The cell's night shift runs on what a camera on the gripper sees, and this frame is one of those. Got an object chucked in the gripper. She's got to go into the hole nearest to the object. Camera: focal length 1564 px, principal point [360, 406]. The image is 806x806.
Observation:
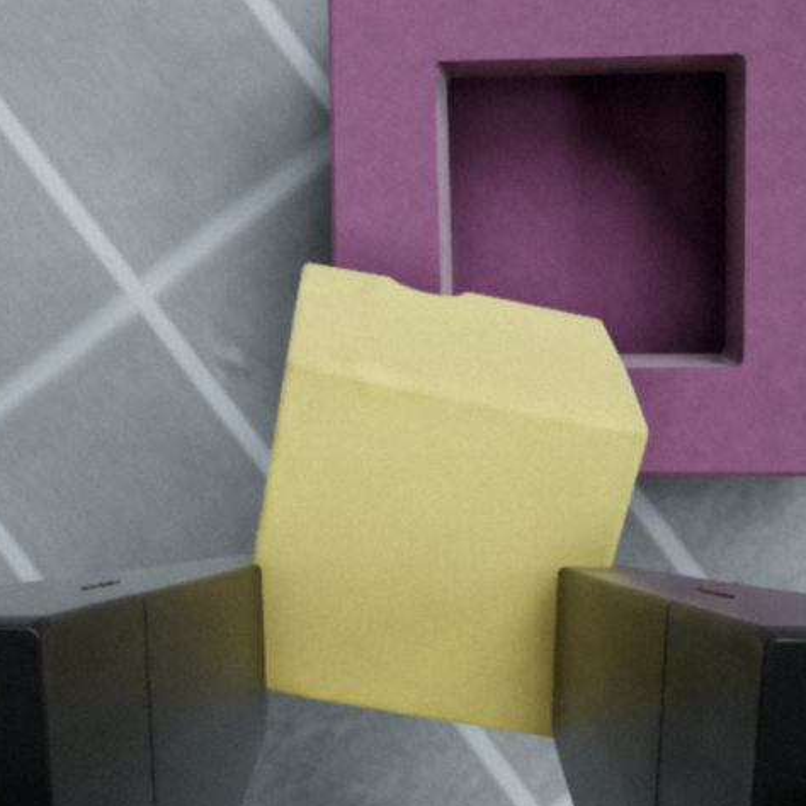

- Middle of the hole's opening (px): [589, 214]
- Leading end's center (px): [422, 427]
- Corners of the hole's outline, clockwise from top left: [435, 61], [746, 51], [743, 367], [438, 369]
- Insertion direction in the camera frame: [0.12, -0.11, 0.99]
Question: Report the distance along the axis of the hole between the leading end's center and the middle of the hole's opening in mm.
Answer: Unclear when looking along the axis: about 2 to 22 mm. A look from the side would settle it.
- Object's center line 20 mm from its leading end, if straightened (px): [406, 451]
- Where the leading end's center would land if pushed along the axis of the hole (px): [429, 418]
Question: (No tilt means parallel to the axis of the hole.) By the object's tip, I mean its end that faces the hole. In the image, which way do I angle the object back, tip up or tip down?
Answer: Tip down
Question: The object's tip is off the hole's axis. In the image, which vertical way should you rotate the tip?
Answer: Down
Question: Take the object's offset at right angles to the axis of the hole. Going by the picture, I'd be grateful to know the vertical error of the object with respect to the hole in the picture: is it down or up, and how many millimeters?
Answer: Down, 24.8 mm
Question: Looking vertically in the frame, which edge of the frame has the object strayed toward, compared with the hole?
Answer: The bottom edge
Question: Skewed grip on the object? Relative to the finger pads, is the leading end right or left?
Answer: Left
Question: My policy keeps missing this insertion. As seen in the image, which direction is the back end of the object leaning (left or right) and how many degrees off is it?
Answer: Right, 7 degrees
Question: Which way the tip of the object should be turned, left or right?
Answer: It should be turned to the right.
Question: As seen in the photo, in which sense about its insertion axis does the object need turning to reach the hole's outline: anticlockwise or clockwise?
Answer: anticlockwise
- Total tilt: 17 degrees
